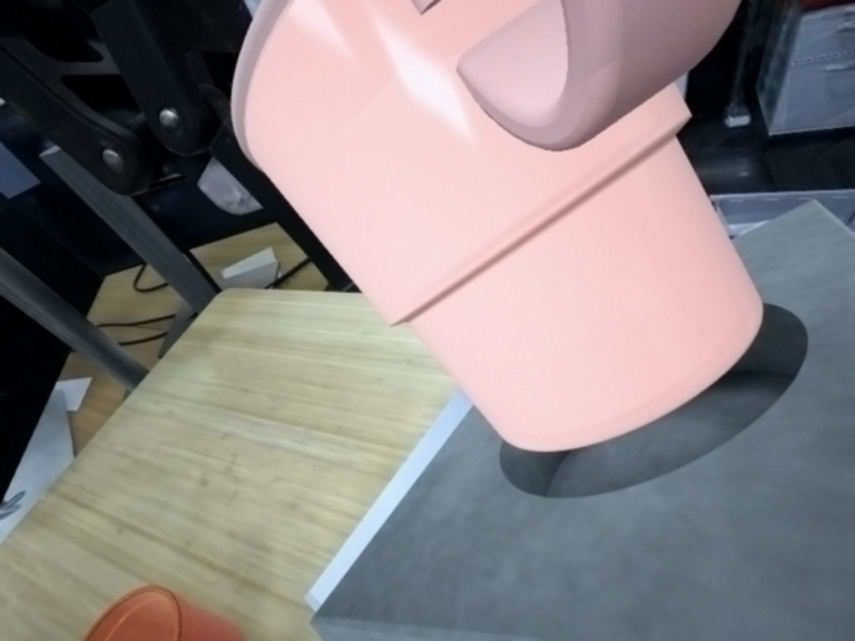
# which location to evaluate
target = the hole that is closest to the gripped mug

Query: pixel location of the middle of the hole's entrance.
x=623, y=387
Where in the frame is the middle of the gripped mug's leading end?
x=613, y=368
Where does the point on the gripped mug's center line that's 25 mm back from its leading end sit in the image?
x=535, y=252
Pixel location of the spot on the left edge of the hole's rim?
x=499, y=454
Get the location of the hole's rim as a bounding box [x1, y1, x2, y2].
[500, 302, 807, 497]
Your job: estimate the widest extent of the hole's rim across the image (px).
335
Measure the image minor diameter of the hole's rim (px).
144
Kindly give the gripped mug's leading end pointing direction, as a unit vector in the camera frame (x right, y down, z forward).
[0.58, 0.82, 0.05]
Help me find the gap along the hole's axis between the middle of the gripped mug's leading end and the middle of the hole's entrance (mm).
2.8
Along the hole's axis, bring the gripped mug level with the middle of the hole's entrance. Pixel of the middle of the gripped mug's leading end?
x=622, y=380
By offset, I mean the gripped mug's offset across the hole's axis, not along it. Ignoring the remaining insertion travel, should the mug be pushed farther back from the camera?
No.
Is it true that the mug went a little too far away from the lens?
Yes
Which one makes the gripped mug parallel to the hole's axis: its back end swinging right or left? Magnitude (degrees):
1 deg left
